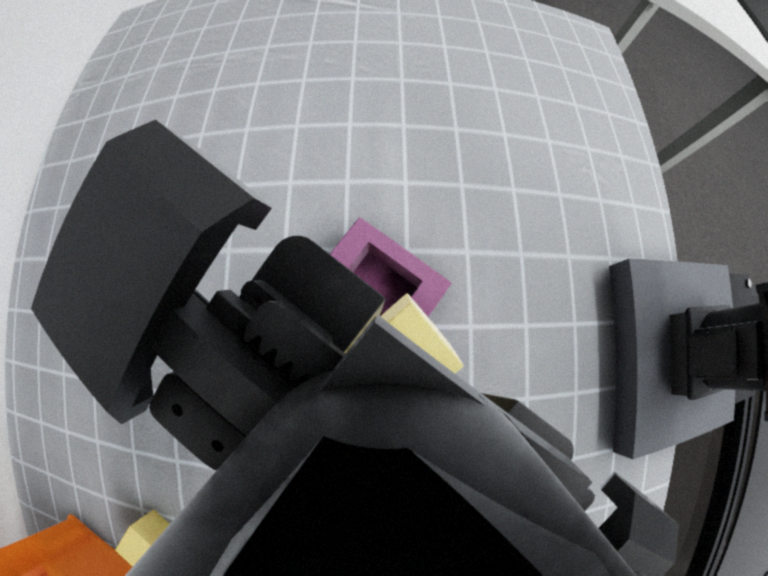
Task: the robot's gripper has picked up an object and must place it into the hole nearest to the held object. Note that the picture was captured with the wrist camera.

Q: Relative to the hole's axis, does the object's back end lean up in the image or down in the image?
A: Down

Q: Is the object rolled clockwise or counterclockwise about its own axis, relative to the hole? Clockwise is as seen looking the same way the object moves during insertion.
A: Clockwise

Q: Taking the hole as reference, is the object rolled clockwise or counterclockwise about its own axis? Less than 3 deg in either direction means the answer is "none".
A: Clockwise

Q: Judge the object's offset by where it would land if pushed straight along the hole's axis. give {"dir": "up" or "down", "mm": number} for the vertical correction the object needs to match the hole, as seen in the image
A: {"dir": "up", "mm": 28.2}

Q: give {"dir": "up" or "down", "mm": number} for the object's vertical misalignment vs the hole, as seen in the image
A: {"dir": "down", "mm": 28.2}
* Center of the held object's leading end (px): [402, 341]
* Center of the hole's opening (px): [375, 288]
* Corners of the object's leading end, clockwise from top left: [353, 337], [407, 292], [451, 344], [397, 387]
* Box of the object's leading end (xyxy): [353, 292, 451, 387]
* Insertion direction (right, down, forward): [-0.04, 0.17, 0.98]
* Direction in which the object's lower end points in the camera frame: [0.03, -0.12, 0.99]
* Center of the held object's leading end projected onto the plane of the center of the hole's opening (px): [400, 341]
